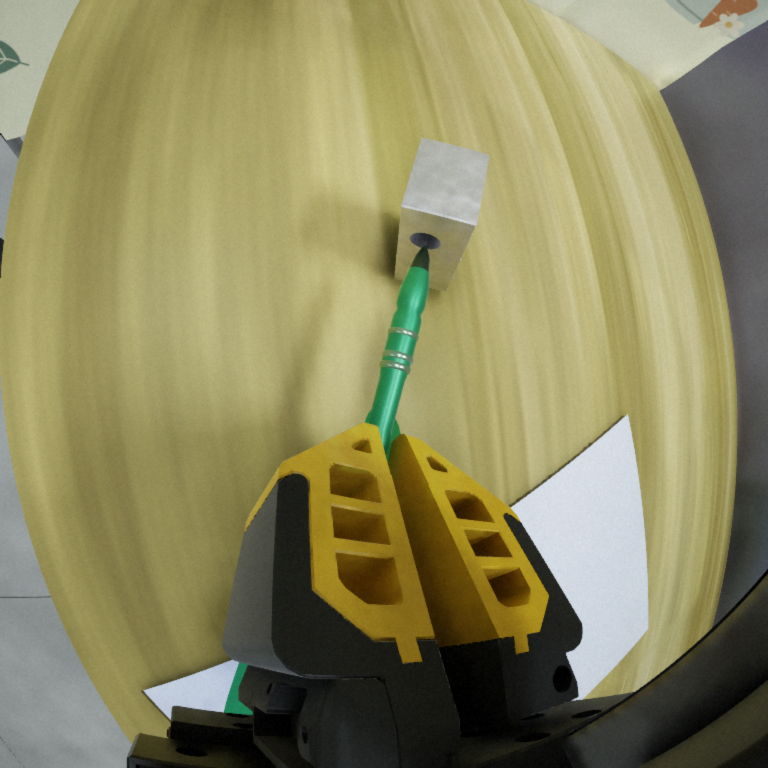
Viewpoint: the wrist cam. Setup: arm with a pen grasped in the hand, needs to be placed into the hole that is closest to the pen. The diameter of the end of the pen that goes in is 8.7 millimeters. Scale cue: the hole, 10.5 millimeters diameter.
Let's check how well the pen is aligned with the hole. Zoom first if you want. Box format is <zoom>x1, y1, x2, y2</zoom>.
<zoom>350, 210, 500, 360</zoom>
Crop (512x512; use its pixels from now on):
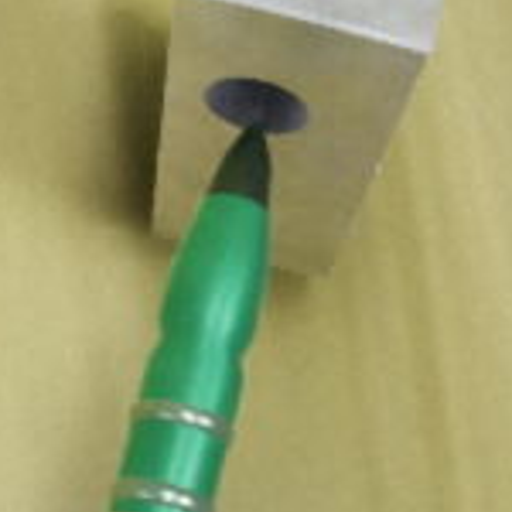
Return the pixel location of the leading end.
(255, 127)
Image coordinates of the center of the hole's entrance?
(256, 107)
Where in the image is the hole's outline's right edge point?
(309, 120)
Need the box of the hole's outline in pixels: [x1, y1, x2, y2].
[203, 77, 310, 134]
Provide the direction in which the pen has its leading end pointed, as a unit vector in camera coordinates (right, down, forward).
[0.24, -0.96, 0.14]
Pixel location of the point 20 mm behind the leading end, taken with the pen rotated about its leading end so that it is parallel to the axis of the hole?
(207, 321)
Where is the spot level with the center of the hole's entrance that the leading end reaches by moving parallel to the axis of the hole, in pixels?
(265, 89)
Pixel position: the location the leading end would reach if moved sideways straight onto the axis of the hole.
(247, 144)
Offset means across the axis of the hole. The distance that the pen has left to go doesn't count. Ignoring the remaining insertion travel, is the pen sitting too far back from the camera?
No.
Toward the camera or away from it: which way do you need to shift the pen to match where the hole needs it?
Away
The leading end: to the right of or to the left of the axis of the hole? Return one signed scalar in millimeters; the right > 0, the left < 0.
0.4
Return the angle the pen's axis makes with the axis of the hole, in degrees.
0 deg
